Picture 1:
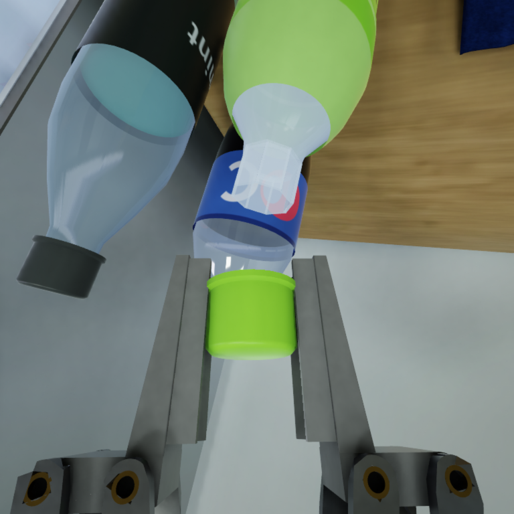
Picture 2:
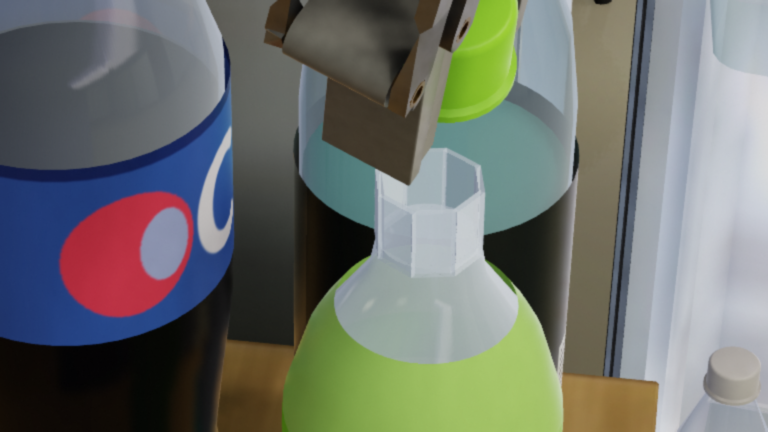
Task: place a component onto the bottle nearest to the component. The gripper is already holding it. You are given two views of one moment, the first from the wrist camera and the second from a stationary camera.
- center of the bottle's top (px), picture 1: [261, 199]
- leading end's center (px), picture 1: [251, 288]
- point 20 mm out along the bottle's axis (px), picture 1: [250, 243]
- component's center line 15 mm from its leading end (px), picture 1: [251, 330]
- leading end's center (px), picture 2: [443, 64]
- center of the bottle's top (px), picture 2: [430, 180]
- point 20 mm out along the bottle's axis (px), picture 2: [432, 112]
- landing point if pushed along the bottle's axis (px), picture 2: [438, 197]
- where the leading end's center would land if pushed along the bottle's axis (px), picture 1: [273, 196]
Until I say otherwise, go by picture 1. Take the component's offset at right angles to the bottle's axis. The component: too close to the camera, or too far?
Too close
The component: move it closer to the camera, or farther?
Farther
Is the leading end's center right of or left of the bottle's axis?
right
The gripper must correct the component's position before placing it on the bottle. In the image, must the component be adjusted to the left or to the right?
To the left
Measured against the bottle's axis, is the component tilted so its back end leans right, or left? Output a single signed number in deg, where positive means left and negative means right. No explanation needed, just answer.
-13
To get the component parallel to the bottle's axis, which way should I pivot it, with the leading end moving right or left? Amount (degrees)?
13 degrees right
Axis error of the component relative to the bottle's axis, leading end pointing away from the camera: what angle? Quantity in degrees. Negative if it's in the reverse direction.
+11
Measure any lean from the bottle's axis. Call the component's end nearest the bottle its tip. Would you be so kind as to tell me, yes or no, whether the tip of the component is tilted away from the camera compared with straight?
Yes
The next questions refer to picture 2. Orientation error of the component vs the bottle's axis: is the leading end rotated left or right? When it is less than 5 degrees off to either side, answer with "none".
none
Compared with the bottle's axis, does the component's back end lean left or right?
right
